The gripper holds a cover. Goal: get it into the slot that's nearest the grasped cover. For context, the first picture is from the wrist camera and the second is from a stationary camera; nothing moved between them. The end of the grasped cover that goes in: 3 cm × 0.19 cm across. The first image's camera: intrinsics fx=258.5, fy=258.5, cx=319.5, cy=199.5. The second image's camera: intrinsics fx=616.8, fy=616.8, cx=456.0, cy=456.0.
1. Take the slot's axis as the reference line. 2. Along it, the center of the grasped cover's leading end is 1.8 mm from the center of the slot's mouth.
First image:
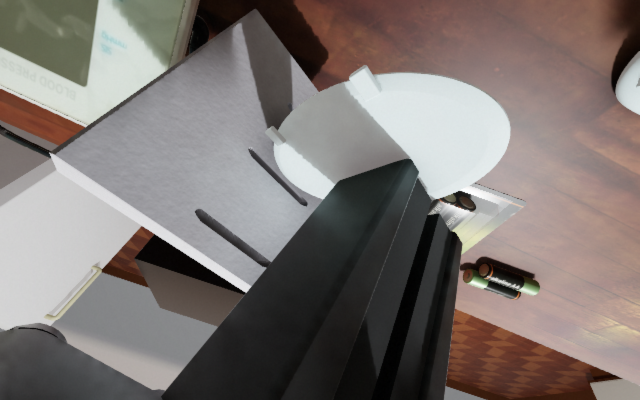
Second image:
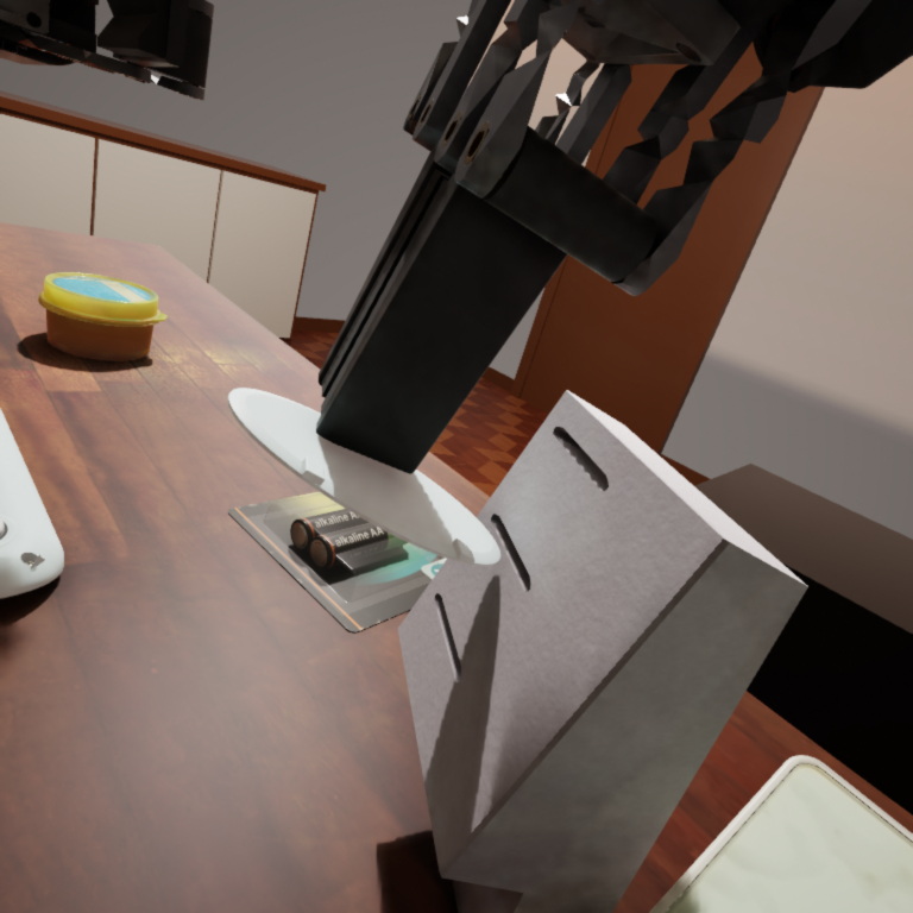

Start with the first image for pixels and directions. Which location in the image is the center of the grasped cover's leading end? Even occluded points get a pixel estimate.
(288,178)
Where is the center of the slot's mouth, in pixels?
(279,179)
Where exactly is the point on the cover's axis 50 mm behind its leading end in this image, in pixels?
(404,145)
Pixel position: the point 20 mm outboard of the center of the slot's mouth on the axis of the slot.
(314,167)
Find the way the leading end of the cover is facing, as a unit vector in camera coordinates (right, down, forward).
[-0.60, 0.07, 0.80]
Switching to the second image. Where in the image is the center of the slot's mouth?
(509,548)
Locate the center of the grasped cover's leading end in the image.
(497,547)
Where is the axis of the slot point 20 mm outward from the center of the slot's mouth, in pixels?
(438,515)
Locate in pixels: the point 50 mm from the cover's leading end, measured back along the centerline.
(314,444)
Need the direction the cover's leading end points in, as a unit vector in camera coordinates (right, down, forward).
[0.76, 0.48, 0.44]
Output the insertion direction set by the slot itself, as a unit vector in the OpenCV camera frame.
[0.82, 0.42, 0.39]
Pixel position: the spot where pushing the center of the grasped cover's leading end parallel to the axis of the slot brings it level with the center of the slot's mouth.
(503,550)
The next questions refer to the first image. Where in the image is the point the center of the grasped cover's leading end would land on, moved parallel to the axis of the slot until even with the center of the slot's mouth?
(285,179)
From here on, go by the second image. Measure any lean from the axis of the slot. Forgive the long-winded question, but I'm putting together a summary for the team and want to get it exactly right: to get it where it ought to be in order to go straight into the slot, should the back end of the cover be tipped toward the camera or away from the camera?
Away
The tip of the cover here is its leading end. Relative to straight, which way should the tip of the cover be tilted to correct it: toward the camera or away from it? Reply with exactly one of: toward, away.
toward
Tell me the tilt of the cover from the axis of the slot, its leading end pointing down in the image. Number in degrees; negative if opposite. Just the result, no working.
4
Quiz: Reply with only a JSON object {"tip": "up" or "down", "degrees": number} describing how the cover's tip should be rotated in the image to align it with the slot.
{"tip": "up", "degrees": 4}
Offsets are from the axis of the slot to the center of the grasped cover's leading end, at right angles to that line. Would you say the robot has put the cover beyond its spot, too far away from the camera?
Yes
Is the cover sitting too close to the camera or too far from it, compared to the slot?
Too far
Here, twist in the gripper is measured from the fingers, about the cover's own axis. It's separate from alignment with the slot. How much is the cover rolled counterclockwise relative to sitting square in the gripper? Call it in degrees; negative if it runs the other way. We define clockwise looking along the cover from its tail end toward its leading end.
6
